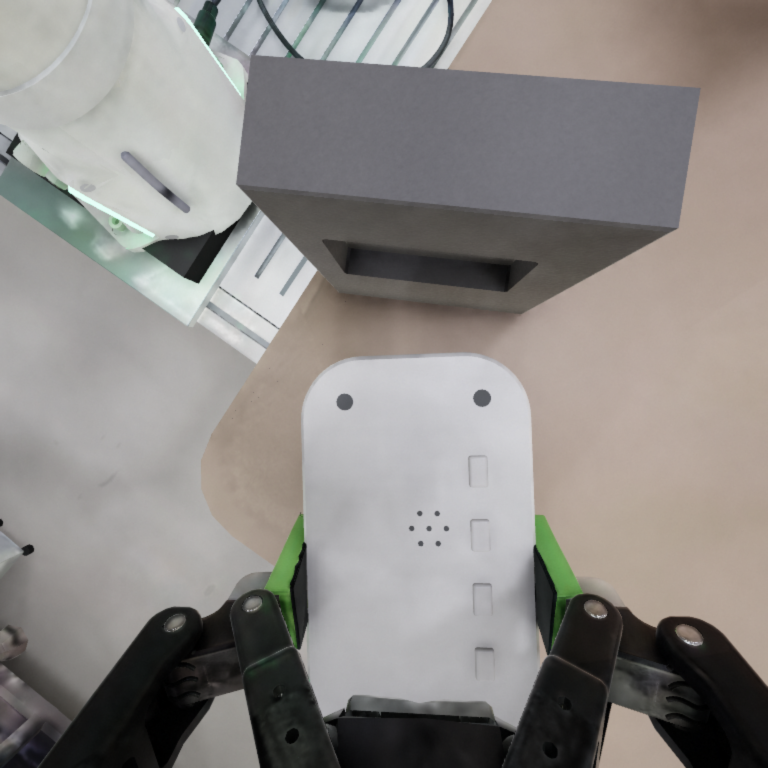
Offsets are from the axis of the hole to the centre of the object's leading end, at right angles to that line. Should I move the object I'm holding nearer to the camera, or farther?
I should move it farther.
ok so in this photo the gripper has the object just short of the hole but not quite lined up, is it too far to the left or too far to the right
too far to the left
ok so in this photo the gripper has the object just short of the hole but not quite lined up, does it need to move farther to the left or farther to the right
farther to the right
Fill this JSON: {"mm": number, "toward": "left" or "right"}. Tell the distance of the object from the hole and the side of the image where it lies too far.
{"mm": 1, "toward": "left"}
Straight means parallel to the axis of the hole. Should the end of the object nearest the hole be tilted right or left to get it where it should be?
right
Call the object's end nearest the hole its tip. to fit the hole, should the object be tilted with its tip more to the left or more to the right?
right
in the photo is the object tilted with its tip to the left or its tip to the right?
left
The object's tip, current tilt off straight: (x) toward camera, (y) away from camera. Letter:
y
